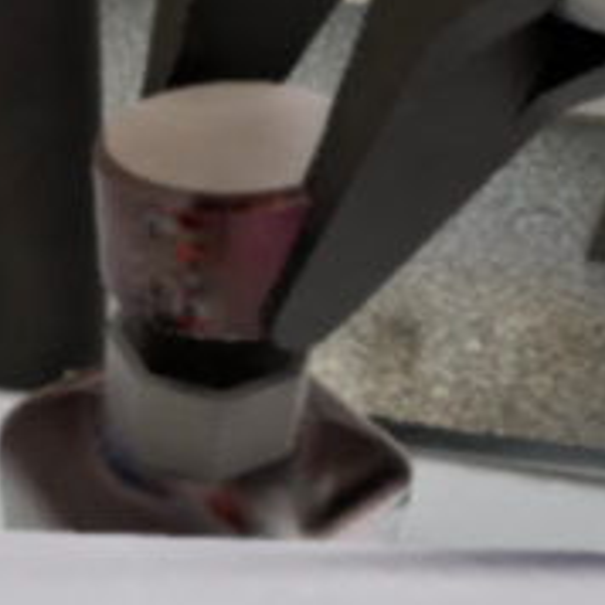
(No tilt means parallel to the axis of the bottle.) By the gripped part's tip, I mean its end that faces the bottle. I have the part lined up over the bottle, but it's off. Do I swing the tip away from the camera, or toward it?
Away from the camera.
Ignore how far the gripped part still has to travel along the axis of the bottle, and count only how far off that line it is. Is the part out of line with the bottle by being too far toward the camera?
No
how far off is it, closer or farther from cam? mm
farther, 1.6 mm
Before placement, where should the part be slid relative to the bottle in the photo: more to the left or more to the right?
It should be slid more to the left.
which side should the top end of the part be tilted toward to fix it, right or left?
right
